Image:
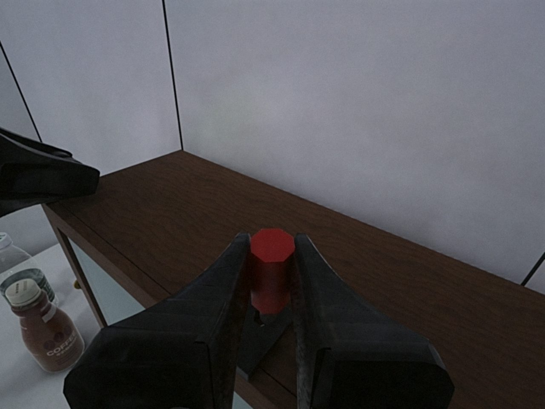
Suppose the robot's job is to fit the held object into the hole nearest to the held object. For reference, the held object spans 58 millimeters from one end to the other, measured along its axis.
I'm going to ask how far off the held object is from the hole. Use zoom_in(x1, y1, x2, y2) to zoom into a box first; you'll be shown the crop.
zoom_in(230, 260, 330, 360)
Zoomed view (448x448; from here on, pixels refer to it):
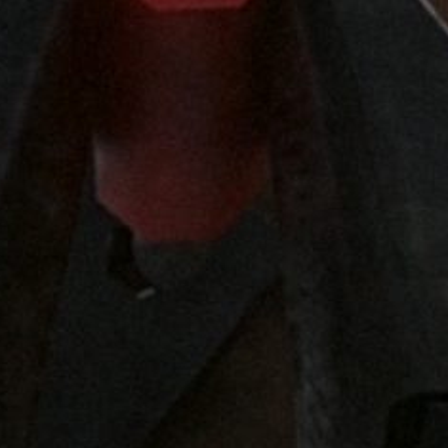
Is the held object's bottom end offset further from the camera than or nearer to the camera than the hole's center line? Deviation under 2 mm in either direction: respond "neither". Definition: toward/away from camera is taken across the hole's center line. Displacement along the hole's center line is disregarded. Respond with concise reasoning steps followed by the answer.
Lower end at (169, 271), hole at (147, 255)
Gap along the axis ≈ 3.7 mm
Pushed straight in, it lands at (168, 292)
Its miss has a component of 36.4 px nearer to the camera
Scale that way ≈ 7.75 px/mm
Offset = 36.4 / 7.75 = 4.7 mm
So: Nearer
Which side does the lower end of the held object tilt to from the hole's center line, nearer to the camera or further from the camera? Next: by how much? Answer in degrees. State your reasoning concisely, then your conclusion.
If it were straight, the held object would be seen about 35° from end-on
It's seen about 26° from end-on
Its tail end leans 35 - 26 = 9° nearer to the camera, so its lower end points further from the camera
So: 9° further
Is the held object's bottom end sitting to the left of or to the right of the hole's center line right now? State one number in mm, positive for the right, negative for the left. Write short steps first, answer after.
Lower end at (169, 271), hole at (147, 255)
Gap along the axis ≈ 3.7 mm
Pushed straight in, it lands at (168, 292)
Its miss has a component of 22.5 px to the right
Scale that way ≈ 8.71 px/mm
Offset = 22.5 / 8.71 = 2.6 mm
So: 2.6
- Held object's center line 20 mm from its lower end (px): (175, 176)
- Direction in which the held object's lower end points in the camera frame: [-0.04, 0.75, 0.66]
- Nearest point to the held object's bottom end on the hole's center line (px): (147, 234)
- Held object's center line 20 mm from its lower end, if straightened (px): (175, 151)
